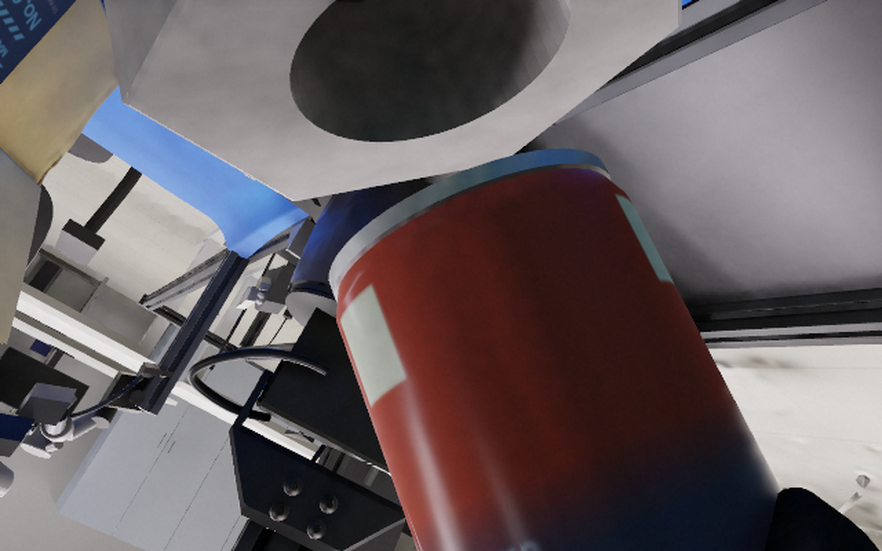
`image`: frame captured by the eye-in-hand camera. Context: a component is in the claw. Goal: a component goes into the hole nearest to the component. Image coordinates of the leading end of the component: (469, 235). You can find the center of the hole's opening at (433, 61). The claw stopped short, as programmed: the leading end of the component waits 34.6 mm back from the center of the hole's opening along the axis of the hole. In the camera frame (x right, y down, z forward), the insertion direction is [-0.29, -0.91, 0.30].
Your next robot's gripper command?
Swing the component's tail end 4.6° left, pivoting on its leading end. Shift the component 3.9 mm right and 0.5 mm closer to the camera. Then guide it straight in.
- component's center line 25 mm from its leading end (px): (527, 368)
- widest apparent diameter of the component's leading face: 299 px
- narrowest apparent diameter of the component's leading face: 102 px
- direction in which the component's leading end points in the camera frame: [-0.36, -0.88, 0.30]
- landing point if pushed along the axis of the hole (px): (414, 70)
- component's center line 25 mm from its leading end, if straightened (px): (515, 372)
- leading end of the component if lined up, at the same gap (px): (490, 226)
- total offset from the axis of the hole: 3.9 mm
